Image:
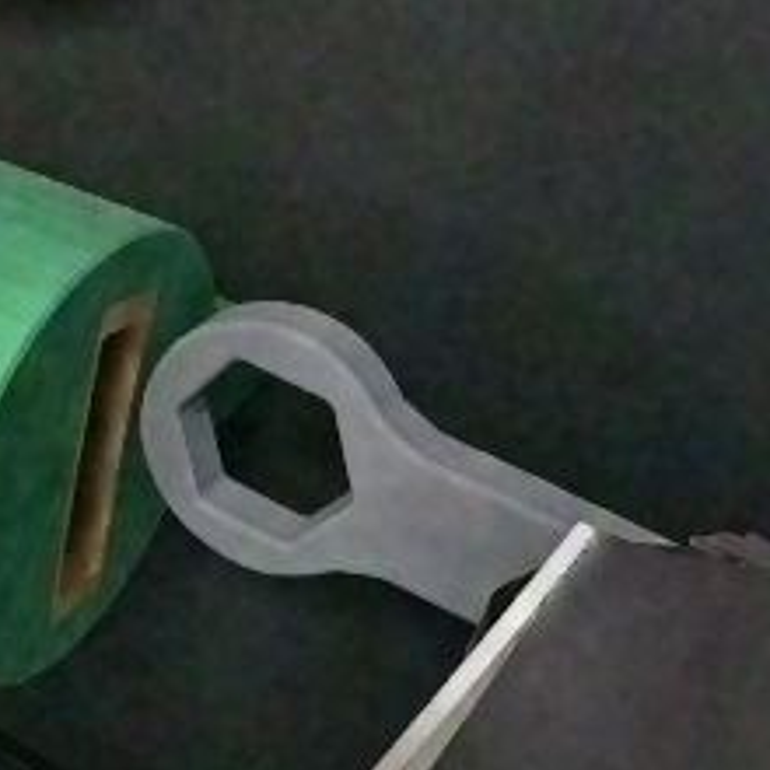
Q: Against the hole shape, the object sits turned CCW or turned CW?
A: CCW

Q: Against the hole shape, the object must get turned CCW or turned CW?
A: CW

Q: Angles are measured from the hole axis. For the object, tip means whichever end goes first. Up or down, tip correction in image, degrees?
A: Down 3°

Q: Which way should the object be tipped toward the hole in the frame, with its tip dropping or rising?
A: dropping

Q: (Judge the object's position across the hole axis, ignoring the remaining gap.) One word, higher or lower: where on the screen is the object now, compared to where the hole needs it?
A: higher

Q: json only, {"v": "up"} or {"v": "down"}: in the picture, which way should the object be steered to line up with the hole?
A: {"v": "down"}

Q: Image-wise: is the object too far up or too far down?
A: Too far up

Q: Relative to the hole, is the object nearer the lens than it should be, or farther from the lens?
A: Farther

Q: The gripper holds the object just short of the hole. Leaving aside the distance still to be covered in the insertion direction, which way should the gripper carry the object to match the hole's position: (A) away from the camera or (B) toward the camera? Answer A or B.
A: B

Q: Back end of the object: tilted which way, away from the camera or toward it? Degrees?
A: Away from the camera, 2°
